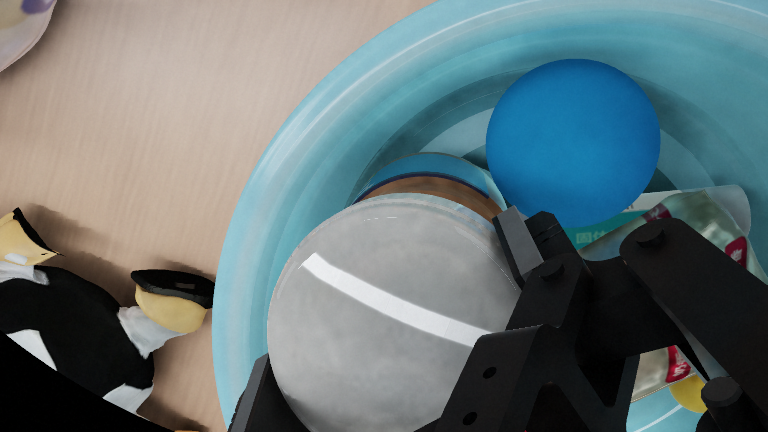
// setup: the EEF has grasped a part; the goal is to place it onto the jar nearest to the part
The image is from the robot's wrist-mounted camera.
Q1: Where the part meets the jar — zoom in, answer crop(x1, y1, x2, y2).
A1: crop(210, 52, 590, 432)
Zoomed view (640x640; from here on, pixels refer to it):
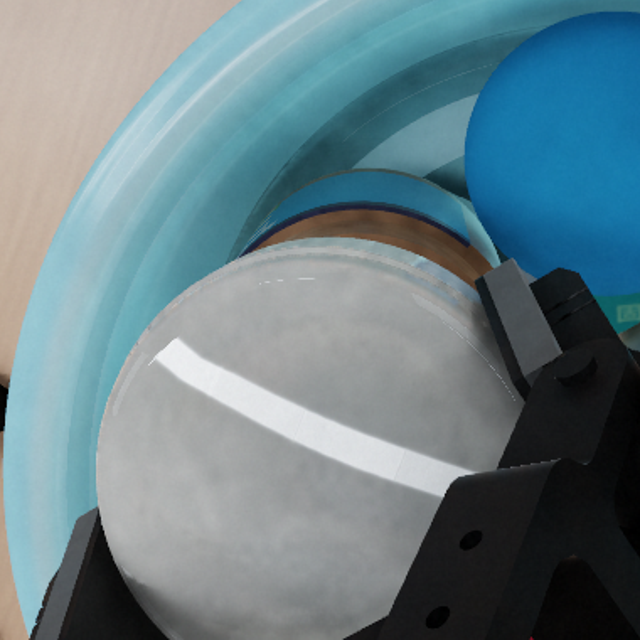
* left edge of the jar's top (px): [204, 362]
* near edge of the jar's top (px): [381, 233]
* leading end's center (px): [334, 447]
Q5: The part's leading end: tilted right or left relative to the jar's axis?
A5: right
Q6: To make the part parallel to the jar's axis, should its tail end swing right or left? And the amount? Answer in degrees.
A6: right, 5 degrees
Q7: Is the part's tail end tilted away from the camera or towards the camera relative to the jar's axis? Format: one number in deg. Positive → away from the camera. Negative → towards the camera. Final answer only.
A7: -6
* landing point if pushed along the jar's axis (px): [346, 372]
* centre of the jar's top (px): [358, 386]
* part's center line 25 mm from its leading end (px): [311, 498]
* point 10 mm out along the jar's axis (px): [356, 404]
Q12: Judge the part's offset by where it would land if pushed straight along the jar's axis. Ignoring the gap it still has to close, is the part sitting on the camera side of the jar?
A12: Yes
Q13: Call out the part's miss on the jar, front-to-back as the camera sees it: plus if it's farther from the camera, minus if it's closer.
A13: -2.3 mm
